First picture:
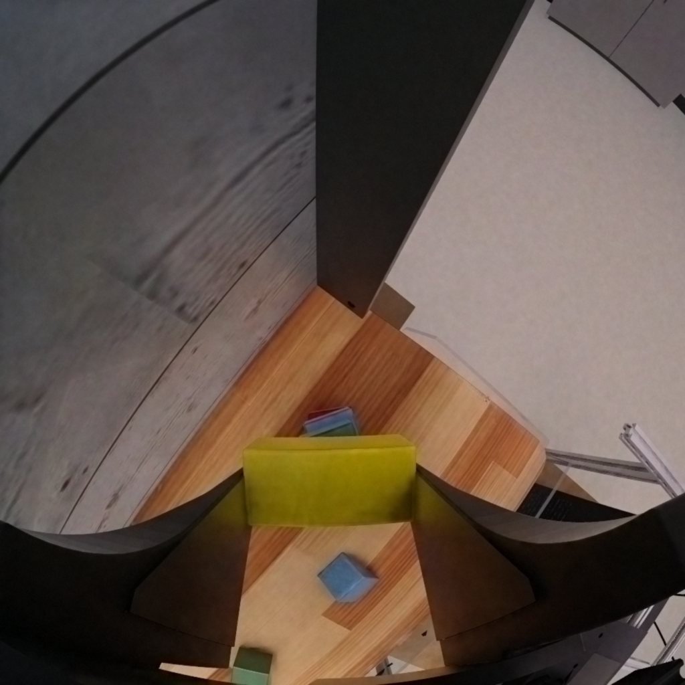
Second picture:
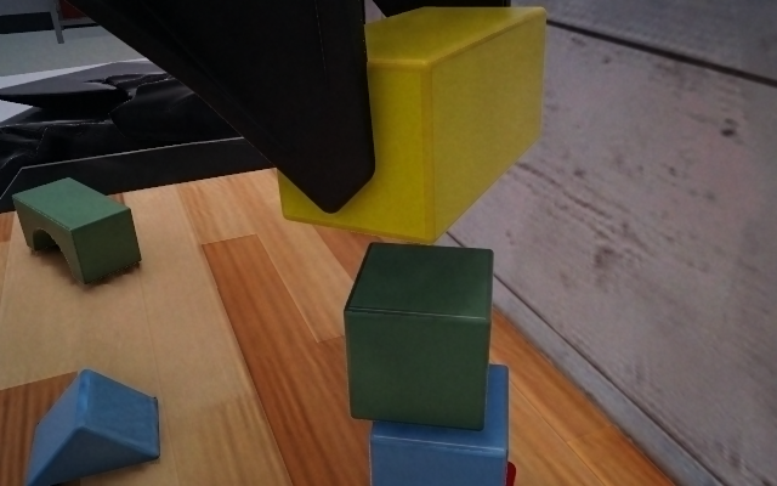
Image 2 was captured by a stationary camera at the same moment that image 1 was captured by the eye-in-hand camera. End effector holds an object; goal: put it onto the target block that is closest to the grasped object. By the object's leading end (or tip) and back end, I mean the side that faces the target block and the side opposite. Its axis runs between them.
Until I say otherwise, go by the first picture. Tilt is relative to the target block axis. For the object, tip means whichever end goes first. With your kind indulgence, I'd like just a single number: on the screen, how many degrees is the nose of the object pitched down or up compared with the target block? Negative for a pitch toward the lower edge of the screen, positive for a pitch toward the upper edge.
+3°

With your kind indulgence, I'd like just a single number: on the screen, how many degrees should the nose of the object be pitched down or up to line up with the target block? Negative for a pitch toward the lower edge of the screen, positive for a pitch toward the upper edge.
-3°

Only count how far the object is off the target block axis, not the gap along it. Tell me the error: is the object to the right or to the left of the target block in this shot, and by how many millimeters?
To the left, 2.7 millimeters

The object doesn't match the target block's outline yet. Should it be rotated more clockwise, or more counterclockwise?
It should be rotated more counterclockwise.

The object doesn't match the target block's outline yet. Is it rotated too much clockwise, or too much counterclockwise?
It's rotated too much clockwise.

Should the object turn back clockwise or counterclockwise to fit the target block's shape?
counterclockwise
